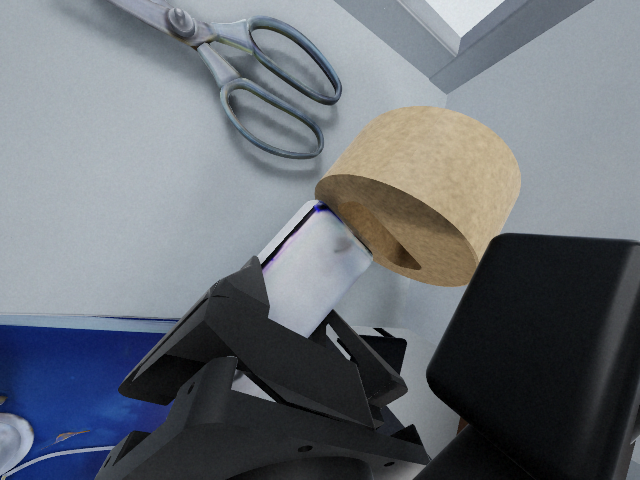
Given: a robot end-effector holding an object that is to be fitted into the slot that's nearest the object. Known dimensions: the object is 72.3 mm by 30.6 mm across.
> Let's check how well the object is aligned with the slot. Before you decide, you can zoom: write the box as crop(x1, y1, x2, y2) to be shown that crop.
crop(250, 160, 520, 430)
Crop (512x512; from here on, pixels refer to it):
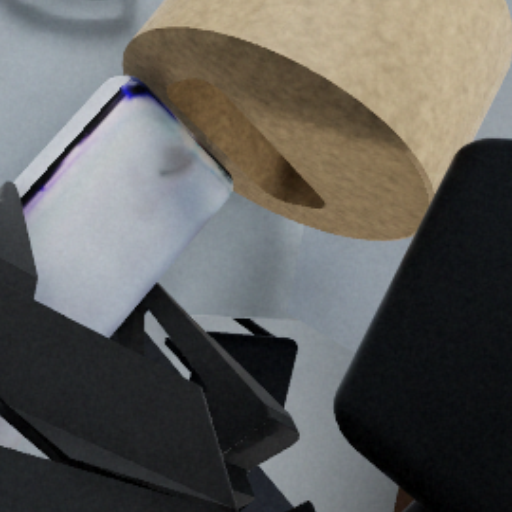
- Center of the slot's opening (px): [245, 148]
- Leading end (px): [181, 126]
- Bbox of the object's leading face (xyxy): [123, 73, 238, 178]
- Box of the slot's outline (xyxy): [167, 78, 324, 208]
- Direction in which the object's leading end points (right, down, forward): [0.66, -0.75, 0.08]
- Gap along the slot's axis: 2 mm
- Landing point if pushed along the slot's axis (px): [183, 122]

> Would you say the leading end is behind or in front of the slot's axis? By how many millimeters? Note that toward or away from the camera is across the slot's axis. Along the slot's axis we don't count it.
14 mm behind

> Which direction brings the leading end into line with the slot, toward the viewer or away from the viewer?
Toward

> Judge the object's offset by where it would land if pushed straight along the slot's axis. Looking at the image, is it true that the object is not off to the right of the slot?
Yes

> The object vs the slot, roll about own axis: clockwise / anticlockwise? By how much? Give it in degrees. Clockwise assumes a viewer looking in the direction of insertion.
2° clockwise

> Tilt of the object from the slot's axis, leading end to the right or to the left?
Right

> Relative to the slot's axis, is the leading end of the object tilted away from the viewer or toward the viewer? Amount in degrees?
7° toward

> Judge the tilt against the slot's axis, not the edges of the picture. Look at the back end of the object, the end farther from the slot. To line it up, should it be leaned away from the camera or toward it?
Toward it
